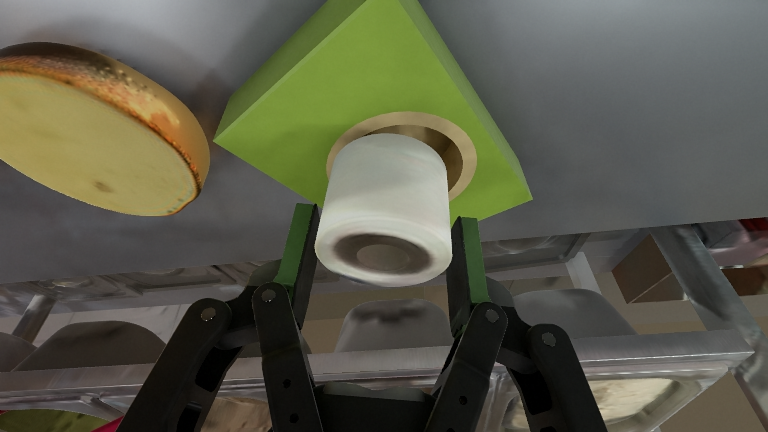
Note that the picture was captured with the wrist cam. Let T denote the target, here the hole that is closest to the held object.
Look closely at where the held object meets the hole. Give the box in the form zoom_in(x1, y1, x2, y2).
zoom_in(250, 70, 510, 330)
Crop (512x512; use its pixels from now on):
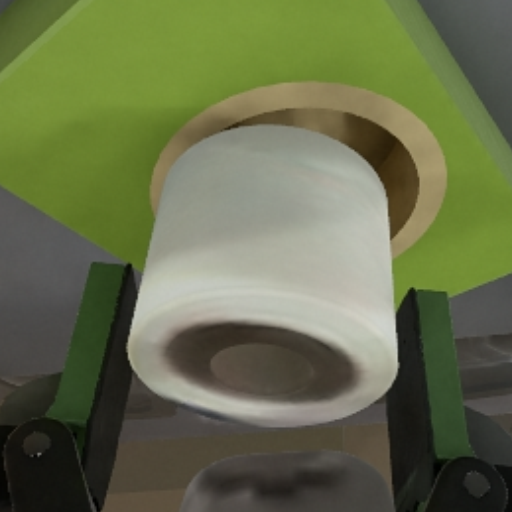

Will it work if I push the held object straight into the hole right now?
Not yet. Swing the held object's back end 5.4° right, pivoting on its leading end. Shift the held object 6.4 mm right. Then slide it straight in.
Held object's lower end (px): [273, 211]
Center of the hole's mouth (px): [297, 203]
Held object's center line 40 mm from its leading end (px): [263, 344]
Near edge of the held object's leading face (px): [266, 121]
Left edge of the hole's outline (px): [179, 212]
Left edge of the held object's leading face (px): [163, 212]
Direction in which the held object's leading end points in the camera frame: [0.07, -0.80, 0.60]
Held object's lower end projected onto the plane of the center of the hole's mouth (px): [273, 202]
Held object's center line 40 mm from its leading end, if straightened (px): [280, 347]
